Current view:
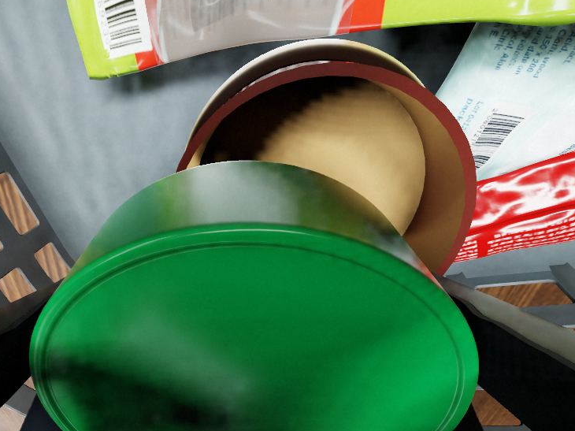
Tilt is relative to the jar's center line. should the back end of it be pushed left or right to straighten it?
left
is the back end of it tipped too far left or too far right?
right
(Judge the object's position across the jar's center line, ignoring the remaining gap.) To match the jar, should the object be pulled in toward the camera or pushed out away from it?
Pulled in
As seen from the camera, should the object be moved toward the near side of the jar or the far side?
near
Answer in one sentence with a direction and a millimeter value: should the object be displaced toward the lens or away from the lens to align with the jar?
It should be displaced 13.9 mm toward the lens.
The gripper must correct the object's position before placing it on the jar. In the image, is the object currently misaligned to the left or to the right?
To the left
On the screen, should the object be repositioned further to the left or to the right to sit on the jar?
It should be repositioned further to the right.
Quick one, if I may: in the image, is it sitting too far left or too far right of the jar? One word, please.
left
